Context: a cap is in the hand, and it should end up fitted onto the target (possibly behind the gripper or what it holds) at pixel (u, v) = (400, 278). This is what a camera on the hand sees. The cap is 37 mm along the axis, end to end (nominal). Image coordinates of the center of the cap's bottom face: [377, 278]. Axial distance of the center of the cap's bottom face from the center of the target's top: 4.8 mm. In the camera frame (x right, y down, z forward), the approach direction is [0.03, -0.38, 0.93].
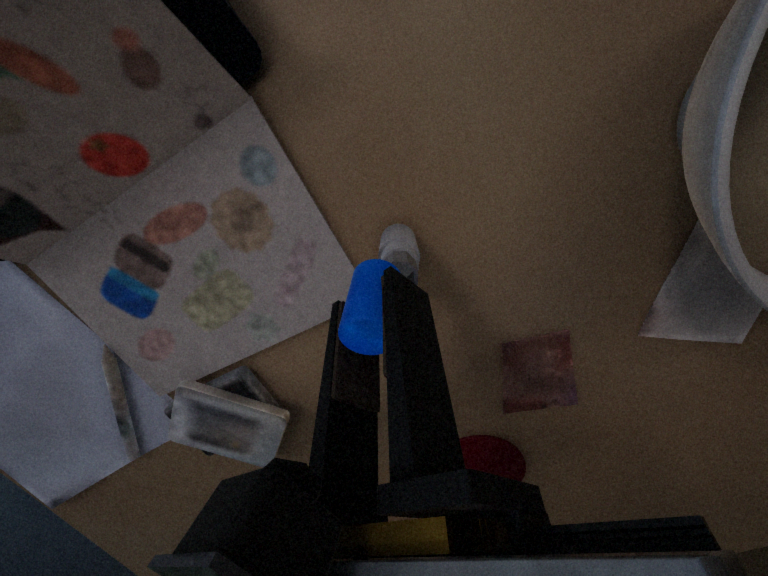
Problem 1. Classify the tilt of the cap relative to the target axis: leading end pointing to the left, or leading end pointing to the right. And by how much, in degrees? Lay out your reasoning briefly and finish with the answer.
Leading end at [377, 278]
30 mm back along its center line: [369, 325]
If it were straight, that would be at [374, 304]
The difference has a component of 5.0 px to the left
At about 2.45 px/mm, that's 5.0 / 2.45 = 2.0 mm
Its tail end leans asin(2.0 / 30) = 4° that way, so its leading end points to the right
Answer: 4° right
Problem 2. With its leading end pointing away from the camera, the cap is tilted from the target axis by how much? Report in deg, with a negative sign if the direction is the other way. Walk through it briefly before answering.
Leading end at [377, 278]
30 mm back along its center line: [369, 325]
If it were straight, that would be at [374, 304]
The difference has a component of 22.8 px further from the camera
At about 2.2 px/mm, that's 22.8 / 2.2 = 10.4 mm
Its tail end leans asin(10.4 / 30) = 20° that way, so its leading end points nearer to the camera
Answer: -20
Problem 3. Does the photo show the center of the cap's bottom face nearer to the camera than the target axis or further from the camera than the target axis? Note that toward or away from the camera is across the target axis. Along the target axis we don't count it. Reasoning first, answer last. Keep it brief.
Leading end at [377, 278], target at [400, 278]
Gap along the axis ≈ 4.8 mm
Pushed straight on, it lands at [378, 275]
Its miss has a component of 2.7 px nearer to the camera
Scale that way ≈ 1.88 px/mm
Offset = 2.7 / 1.88 = 1.4 mm
Answer: nearer
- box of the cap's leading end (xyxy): [353, 258, 402, 296]
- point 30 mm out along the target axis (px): [402, 303]
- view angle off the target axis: 20°
